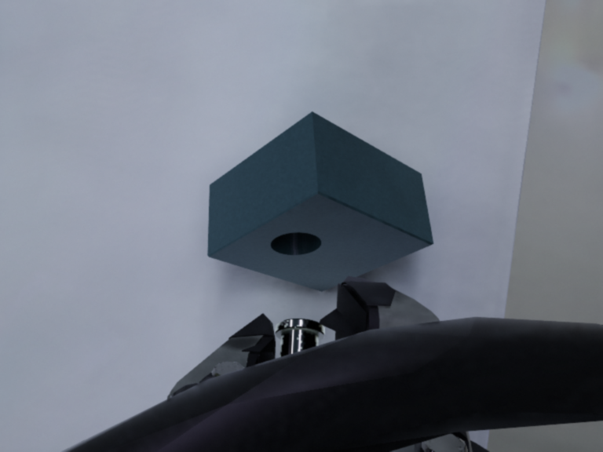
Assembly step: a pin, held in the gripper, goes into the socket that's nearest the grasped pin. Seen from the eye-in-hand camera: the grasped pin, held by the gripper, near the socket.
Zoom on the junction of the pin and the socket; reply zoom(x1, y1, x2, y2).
zoom(200, 150, 450, 400)
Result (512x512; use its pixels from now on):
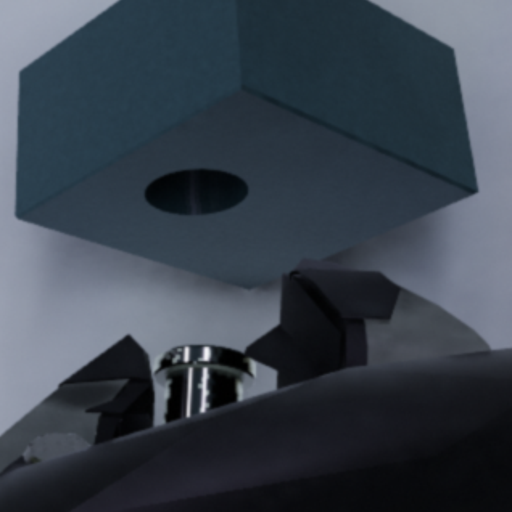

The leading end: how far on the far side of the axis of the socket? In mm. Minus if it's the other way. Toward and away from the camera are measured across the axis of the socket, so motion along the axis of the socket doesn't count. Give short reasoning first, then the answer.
Leading end at (205, 361), socket at (196, 192)
Gap along the axis ≈ 33.0 mm
Pushed straight in, it lands at (195, 173)
Its miss has a component of 19.9 px towards the camera
Scale that way ≈ 2.62 px/mm
Offset = 19.9 / 2.62 = 7.6 mm
=> -7.6

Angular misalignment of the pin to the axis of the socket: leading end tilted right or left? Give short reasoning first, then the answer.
Leading end at (205, 361)
10 mm back along its center line: (202, 424)
If it were straight, that would be at (208, 425)
The difference has a component of 6.2 px left
At about 6.63 px/mm, that's 6.2 / 6.63 = 0.9 mm
Its tail end leans asin(0.9 / 10) = 5° that way, so its leading end points right
=> right
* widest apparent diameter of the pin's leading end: 102 px
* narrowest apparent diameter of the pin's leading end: 34 px
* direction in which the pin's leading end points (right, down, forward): [0.04, -0.87, 0.49]
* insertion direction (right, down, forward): [-0.05, -0.88, 0.47]
